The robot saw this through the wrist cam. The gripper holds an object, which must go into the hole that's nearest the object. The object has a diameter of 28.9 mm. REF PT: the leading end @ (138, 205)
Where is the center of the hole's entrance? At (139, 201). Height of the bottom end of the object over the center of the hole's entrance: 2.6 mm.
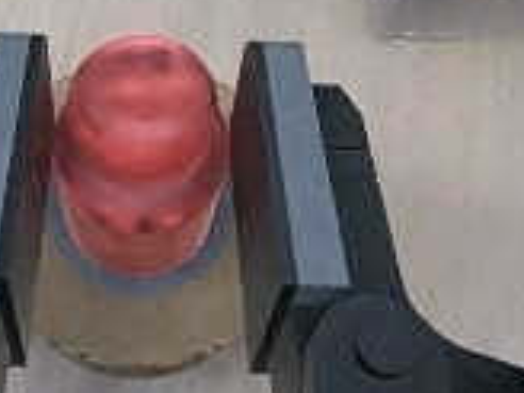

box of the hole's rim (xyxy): [62, 130, 215, 277]
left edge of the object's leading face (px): (64, 203)
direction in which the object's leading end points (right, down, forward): [0.00, 0.35, 0.94]
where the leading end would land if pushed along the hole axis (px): (138, 209)
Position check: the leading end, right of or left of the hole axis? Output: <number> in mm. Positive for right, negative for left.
-0.1
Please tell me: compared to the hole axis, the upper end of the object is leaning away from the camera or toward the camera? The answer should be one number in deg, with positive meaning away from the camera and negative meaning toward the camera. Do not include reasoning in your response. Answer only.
0
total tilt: 0°
